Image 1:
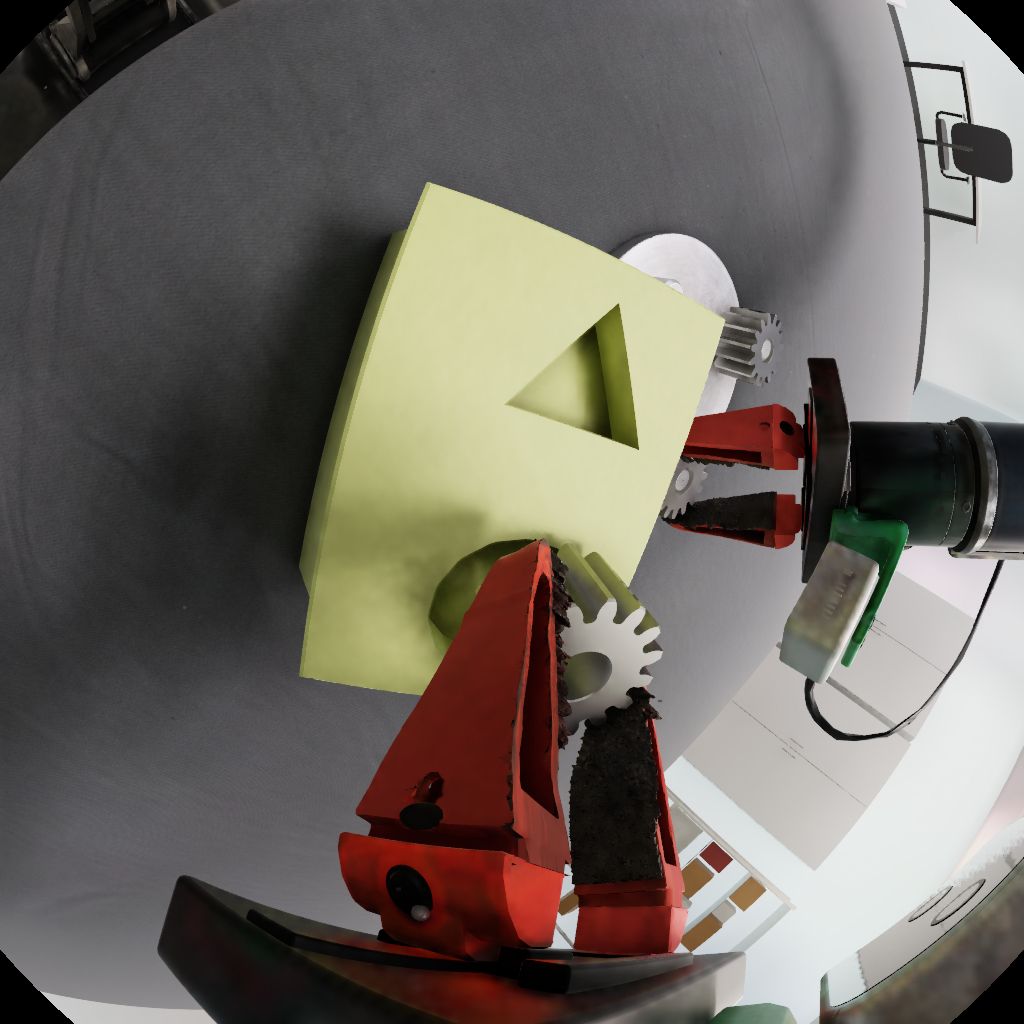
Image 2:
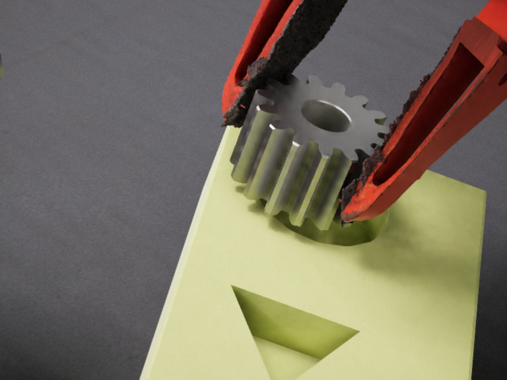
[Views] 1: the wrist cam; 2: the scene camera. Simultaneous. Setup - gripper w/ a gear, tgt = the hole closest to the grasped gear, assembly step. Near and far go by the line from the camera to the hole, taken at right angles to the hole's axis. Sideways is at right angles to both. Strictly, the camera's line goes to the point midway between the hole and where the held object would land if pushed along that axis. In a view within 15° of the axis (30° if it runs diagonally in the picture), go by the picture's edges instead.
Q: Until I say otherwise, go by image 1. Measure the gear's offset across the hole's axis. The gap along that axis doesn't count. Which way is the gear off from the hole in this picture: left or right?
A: right
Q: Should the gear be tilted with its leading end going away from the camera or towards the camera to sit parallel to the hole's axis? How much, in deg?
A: away, 4°
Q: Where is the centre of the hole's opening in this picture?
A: (510, 614)
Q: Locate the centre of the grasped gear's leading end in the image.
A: (545, 613)
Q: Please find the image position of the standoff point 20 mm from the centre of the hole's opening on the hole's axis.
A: (533, 658)
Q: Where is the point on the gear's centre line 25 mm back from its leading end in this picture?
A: (579, 677)
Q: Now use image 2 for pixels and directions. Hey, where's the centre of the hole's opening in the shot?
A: (321, 194)
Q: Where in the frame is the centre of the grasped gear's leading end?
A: (297, 184)
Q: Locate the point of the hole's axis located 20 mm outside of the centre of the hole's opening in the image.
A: (344, 144)
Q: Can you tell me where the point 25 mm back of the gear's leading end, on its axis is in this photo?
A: (325, 116)
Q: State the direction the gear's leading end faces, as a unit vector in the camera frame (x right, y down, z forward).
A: [-0.31, 0.77, 0.55]
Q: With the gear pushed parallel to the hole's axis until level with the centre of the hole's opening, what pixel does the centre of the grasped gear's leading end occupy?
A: (294, 191)
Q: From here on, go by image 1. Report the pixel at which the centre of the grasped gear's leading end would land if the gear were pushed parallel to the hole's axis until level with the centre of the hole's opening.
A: (541, 608)
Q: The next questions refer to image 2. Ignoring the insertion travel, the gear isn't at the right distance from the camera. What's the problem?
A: It's too close to the camera.
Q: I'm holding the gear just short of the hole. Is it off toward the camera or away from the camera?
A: It's off toward the camera.
